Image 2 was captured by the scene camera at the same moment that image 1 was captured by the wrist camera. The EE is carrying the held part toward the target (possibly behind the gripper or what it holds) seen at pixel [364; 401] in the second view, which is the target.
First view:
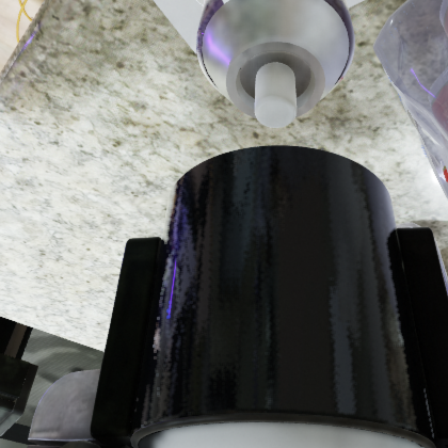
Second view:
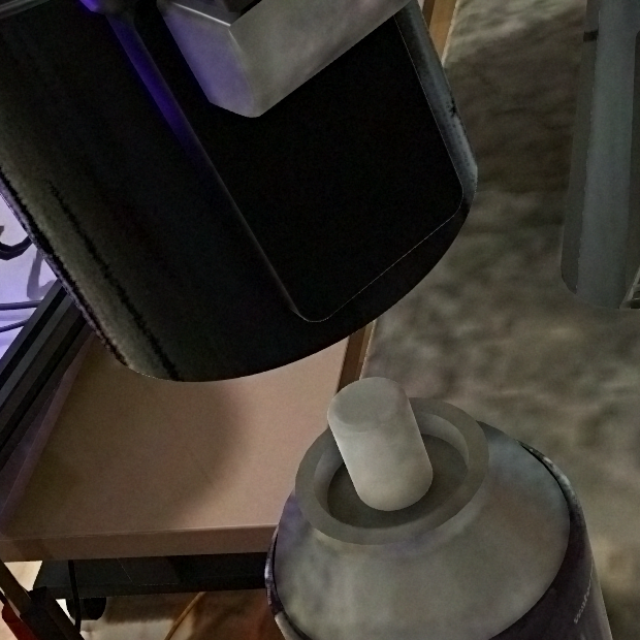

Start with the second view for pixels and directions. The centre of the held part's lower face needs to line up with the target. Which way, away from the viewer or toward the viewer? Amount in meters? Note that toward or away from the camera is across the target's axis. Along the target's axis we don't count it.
0.0012 m away
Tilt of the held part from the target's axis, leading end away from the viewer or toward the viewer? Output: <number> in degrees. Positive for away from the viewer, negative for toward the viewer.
1
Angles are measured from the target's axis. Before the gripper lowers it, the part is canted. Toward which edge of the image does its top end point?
Left
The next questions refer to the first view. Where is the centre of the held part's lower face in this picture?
[278, 216]
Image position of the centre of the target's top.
[275, 114]
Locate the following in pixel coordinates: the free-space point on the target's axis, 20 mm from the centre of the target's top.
[276, 166]
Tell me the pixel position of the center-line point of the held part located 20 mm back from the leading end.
[279, 298]
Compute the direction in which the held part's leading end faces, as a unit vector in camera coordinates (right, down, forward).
[0.04, -0.74, 0.67]
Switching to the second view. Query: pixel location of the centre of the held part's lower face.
[275, 229]
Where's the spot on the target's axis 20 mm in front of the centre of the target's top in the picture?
[325, 295]
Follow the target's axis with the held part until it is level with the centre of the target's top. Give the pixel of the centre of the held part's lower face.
[347, 414]
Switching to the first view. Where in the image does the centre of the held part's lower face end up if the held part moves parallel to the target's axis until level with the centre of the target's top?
[276, 122]
